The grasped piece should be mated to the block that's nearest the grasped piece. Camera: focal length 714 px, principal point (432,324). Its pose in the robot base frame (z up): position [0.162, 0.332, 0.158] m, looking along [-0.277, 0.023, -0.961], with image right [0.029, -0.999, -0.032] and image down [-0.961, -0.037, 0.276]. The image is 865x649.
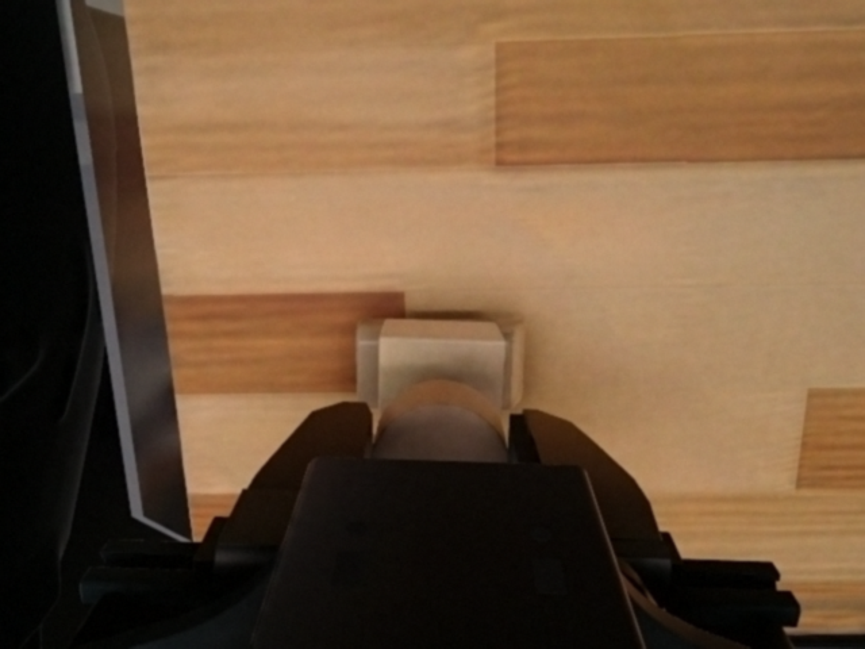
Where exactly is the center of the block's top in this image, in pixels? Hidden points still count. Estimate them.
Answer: (440,398)

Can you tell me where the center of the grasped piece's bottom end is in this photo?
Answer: (440,439)

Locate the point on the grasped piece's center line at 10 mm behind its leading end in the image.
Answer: (439,459)

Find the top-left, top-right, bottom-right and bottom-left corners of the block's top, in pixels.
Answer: (378,336), (506,340), (499,459), (377,454)

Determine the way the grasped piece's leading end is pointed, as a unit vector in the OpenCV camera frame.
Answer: [0.01, -0.24, 0.97]

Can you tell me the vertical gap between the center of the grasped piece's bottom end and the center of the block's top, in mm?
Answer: 17.5

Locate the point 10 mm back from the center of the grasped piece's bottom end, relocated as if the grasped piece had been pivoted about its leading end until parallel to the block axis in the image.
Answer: (438,461)

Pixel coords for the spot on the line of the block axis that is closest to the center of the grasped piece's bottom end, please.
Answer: (438,430)

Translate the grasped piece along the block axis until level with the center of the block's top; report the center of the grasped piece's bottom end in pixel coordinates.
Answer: (441,407)

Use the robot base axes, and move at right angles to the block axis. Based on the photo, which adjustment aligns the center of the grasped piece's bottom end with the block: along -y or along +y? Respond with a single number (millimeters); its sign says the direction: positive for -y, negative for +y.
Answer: -0.4

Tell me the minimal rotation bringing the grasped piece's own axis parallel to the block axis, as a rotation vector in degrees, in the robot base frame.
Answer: [-1, -2, 0]

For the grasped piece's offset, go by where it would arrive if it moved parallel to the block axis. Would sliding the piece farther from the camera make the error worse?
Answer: Yes
